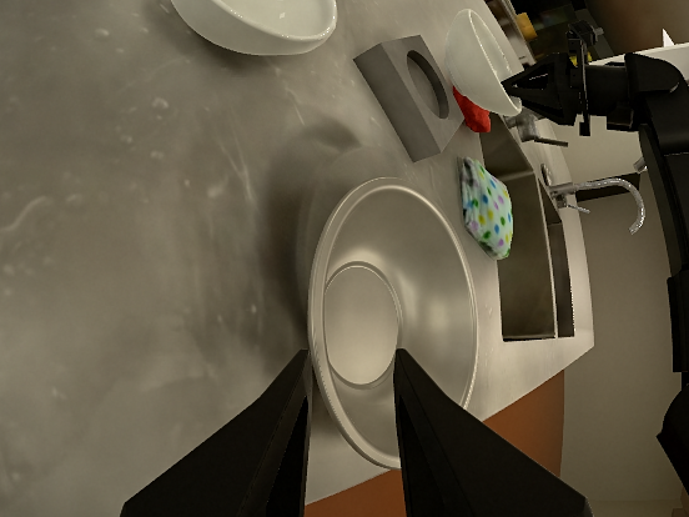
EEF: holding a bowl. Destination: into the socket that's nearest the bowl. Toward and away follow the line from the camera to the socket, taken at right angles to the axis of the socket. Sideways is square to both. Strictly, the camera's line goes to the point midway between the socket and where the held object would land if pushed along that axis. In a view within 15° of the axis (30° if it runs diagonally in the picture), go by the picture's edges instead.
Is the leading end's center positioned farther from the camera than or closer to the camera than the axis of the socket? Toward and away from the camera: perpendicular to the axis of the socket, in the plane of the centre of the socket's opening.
farther

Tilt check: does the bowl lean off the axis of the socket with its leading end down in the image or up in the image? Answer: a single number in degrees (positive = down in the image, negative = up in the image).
0.9

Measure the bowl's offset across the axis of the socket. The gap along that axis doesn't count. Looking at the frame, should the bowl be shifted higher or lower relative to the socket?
Higher
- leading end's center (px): [455, 76]
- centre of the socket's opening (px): [429, 84]
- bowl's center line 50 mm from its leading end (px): [497, 59]
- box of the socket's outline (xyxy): [406, 50, 448, 119]
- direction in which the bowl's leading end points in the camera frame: [-0.74, 0.12, 0.66]
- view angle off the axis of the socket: 71.2°
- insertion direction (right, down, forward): [-0.76, 0.12, 0.64]
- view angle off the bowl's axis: 74.3°
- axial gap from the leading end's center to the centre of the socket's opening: 25 mm
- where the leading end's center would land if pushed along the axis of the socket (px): [436, 84]
